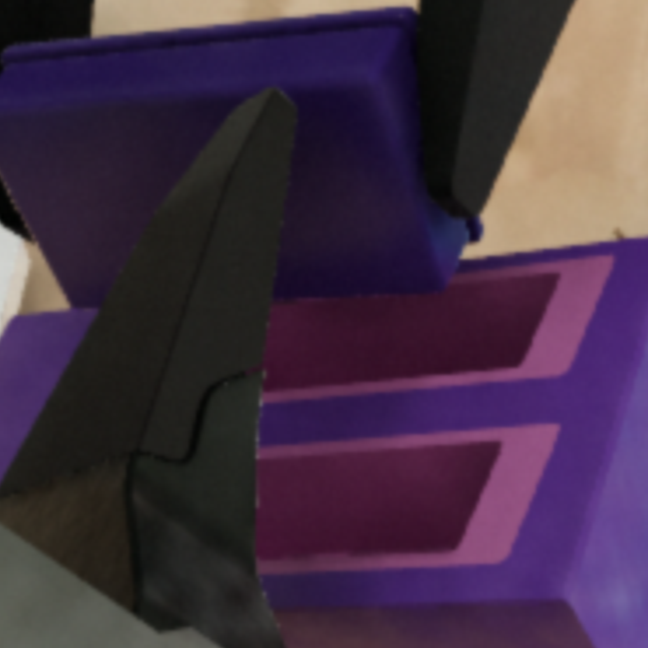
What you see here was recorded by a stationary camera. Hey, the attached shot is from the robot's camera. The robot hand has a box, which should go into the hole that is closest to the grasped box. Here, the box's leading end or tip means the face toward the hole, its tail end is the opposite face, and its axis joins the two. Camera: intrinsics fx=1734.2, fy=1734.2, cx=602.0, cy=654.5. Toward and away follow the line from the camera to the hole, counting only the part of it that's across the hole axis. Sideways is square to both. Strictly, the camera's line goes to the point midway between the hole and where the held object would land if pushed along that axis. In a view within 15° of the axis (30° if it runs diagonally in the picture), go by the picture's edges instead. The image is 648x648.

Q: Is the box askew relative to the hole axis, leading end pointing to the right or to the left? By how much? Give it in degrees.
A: left, 8.4°
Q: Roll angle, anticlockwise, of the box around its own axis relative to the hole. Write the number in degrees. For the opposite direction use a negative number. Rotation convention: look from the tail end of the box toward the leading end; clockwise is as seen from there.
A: 1.9
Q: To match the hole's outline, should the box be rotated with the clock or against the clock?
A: with
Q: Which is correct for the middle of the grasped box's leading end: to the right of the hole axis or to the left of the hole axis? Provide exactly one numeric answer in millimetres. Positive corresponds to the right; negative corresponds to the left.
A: -4
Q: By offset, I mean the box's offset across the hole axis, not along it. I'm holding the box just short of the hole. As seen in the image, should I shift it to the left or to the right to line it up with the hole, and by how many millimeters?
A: To the right, 4 mm
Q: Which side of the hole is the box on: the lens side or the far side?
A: the far side
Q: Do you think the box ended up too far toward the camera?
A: No
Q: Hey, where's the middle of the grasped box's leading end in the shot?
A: [273, 277]
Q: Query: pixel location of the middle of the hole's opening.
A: [347, 339]
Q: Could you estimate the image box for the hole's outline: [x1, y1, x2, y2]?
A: [146, 271, 562, 403]
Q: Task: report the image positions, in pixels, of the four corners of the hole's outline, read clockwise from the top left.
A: [190, 315], [562, 271], [529, 366], [146, 403]
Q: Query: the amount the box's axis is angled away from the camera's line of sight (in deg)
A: 59.6°
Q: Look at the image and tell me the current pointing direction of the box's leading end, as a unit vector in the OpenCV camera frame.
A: [0.21, 0.67, 0.71]
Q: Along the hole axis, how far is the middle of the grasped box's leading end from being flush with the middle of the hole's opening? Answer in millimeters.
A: 11 mm
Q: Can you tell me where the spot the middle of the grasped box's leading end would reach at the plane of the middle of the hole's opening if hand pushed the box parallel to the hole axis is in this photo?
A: [310, 335]
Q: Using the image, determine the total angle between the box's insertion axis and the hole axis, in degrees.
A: 8.4°
